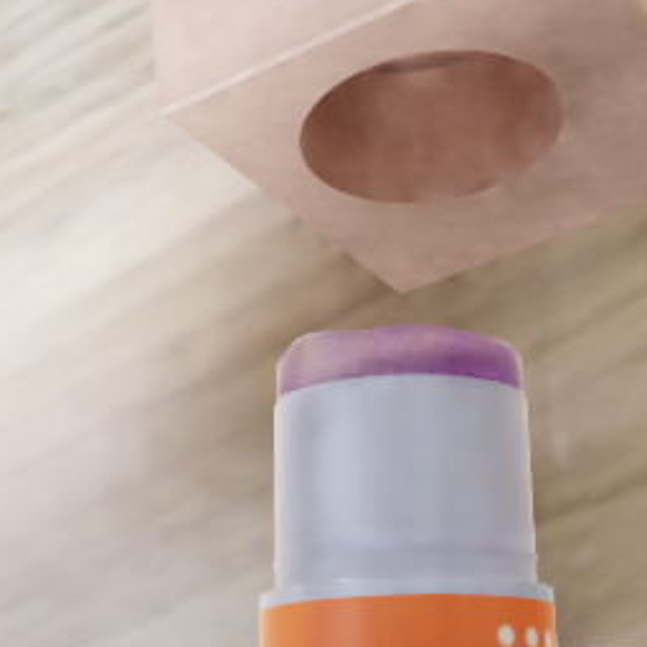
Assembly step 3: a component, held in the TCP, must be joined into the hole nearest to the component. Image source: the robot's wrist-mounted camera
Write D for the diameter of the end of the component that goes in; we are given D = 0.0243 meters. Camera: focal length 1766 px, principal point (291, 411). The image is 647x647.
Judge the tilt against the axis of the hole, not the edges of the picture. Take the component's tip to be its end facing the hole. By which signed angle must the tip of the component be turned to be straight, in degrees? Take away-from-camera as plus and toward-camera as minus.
+12°
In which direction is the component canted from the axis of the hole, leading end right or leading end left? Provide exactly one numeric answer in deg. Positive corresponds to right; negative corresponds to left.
5
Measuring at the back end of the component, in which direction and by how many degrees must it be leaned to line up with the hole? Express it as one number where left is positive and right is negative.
-5°
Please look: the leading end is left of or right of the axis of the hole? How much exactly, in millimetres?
6 mm left
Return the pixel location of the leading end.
(396, 346)
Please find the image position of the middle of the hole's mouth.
(432, 131)
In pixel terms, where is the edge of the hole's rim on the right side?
(565, 112)
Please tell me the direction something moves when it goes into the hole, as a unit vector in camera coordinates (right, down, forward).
[-0.08, -0.90, 0.42]
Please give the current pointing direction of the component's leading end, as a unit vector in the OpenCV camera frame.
[-0.02, -0.98, 0.22]
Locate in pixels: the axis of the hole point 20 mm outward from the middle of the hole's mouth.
(456, 302)
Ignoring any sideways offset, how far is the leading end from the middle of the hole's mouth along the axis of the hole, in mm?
24 mm
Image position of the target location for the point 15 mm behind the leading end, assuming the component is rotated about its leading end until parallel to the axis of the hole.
(414, 489)
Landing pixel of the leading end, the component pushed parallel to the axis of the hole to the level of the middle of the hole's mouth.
(370, 136)
